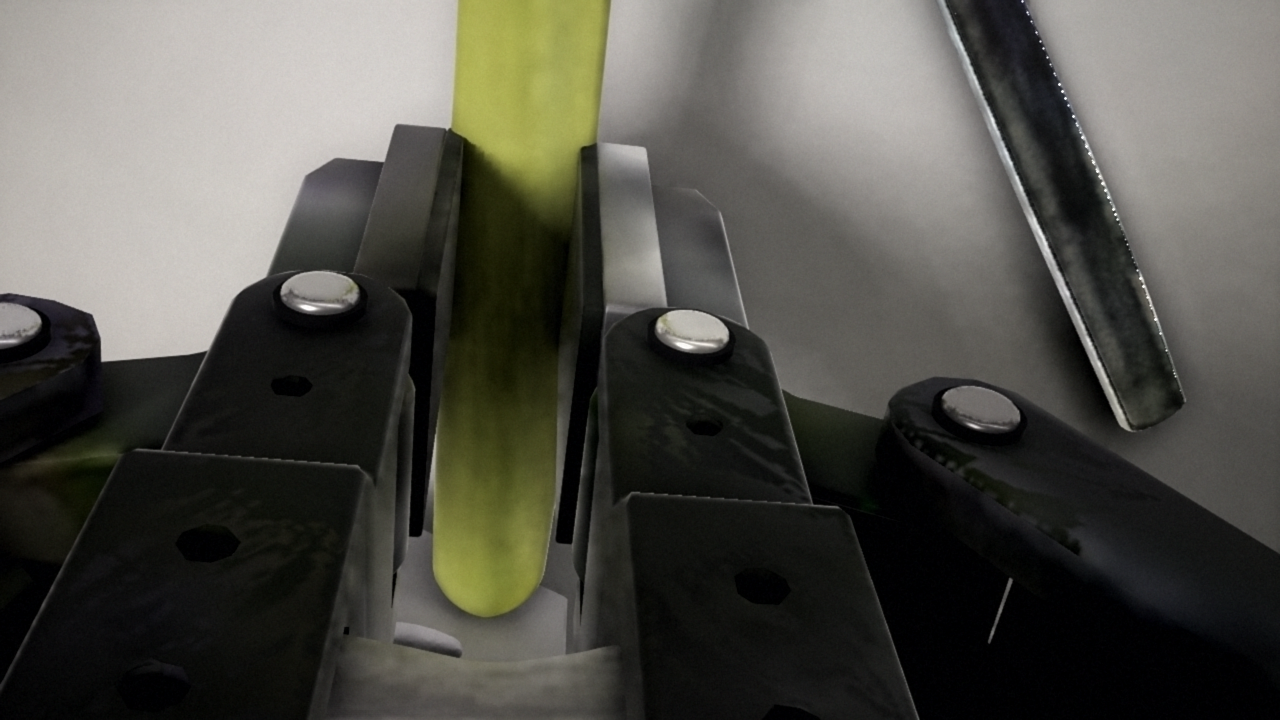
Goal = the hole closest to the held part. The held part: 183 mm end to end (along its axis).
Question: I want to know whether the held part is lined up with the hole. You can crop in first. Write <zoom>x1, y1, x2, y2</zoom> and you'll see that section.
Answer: <zoom>150, 80, 790, 720</zoom>
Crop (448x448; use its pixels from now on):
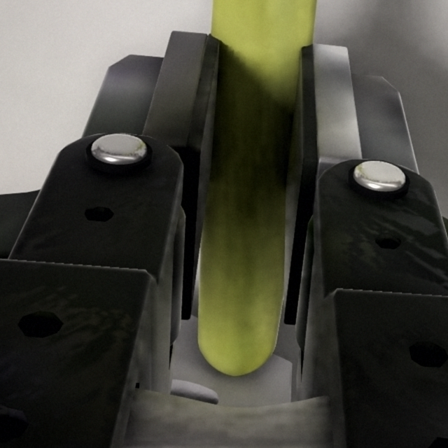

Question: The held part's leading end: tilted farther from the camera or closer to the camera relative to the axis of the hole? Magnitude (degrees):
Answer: 1° farther

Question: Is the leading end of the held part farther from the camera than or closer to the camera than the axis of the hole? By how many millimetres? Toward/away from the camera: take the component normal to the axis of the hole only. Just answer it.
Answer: 8 mm farther

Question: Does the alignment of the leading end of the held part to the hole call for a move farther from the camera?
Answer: no

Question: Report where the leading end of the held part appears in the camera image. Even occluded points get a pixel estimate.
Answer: (235, 362)

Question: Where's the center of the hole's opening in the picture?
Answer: (169, 397)

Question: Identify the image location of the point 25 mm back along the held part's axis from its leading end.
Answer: (245, 239)

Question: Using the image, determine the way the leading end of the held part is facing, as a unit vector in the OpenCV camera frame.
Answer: [-0.12, 0.85, 0.51]

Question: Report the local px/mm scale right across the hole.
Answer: 6.4

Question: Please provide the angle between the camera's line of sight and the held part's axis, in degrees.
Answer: 48

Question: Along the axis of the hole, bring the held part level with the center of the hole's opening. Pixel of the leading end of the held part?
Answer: (234, 366)
